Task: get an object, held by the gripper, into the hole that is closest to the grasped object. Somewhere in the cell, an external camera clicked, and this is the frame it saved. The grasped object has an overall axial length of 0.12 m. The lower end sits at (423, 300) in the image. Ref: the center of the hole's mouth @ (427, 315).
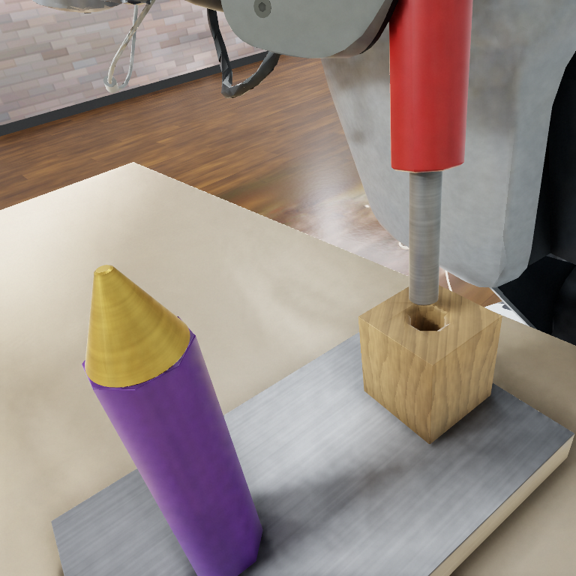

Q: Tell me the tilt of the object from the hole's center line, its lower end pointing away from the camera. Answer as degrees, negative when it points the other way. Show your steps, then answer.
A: If it were straight, the object would be seen about 53° from end-on
It's seen about 63° from end-on
Its top leans 63 - 53 = 10° further from the camera, so its lower end points nearer to the camera
Final answer: -10
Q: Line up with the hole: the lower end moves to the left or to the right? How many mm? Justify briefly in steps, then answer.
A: Lower end at (423, 300), hole at (427, 315)
Gap along the axis ≈ 5.0 mm
Pushed straight in, it lands at (423, 313)
Its miss has a component of 4.7 px to the left
Scale that way ≈ 3.41 px/mm
Offset = 4.7 / 3.41 = 1.4 mm
Final answer: 1.4 mm right
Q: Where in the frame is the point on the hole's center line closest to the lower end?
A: (428, 303)
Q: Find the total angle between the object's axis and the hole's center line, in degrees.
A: 10
